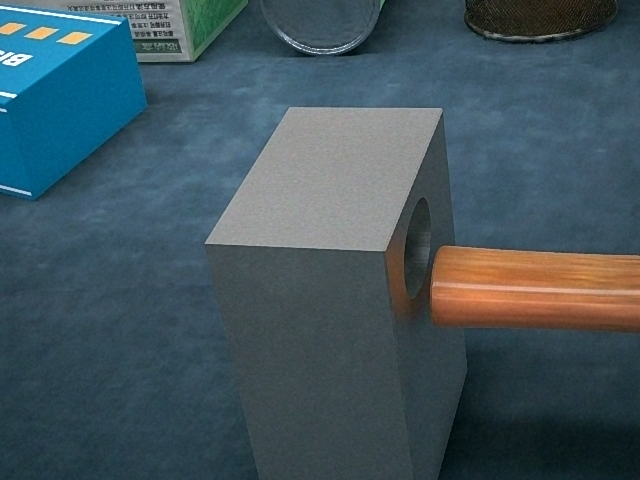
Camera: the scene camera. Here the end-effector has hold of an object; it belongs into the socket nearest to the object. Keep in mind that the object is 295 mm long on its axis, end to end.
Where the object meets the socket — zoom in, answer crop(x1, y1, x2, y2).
crop(330, 80, 640, 390)
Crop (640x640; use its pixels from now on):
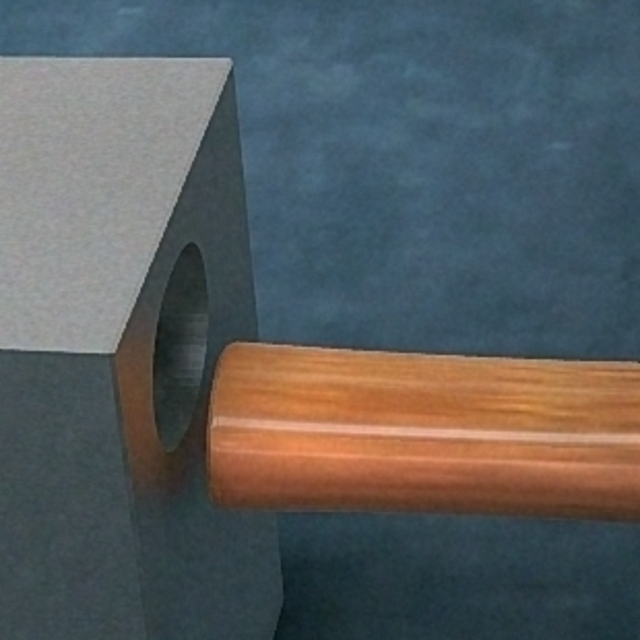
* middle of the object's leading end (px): (216, 425)
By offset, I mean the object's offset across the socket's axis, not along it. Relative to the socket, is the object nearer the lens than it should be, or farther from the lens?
Farther
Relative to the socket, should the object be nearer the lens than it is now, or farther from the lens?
Nearer
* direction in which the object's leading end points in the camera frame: [-0.98, -0.03, 0.21]
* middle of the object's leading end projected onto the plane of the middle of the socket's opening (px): (192, 424)
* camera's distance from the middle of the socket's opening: 34.1 cm
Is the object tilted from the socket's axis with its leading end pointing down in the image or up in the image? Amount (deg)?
down, 1 deg
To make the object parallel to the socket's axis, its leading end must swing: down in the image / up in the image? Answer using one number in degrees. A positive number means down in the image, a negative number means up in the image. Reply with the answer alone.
-1
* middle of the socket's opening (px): (181, 346)
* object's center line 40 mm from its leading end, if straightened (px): (504, 440)
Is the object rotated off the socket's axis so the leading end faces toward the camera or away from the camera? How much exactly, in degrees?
toward, 5 deg
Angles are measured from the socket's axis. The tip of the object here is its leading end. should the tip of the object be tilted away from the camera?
yes
